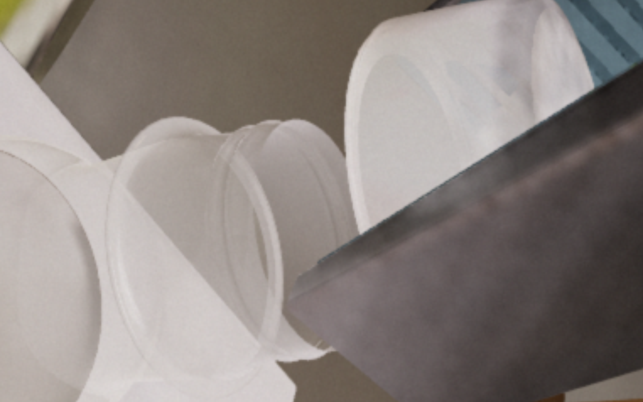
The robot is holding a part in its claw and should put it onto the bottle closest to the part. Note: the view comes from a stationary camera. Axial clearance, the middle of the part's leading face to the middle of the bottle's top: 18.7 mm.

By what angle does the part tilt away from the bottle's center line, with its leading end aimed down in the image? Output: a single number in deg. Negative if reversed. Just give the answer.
-1
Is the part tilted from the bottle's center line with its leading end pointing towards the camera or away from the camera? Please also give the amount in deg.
0°
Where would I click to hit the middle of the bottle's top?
[300, 237]
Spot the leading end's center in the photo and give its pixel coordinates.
[419, 184]
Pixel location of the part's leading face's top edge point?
[390, 22]
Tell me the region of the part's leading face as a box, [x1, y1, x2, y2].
[340, 22, 478, 349]
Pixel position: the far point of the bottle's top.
[353, 225]
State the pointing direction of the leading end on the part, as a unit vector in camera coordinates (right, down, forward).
[-0.84, 0.15, 0.52]
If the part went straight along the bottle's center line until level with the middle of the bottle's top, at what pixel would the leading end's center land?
[295, 210]
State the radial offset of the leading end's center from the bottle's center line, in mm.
3.8
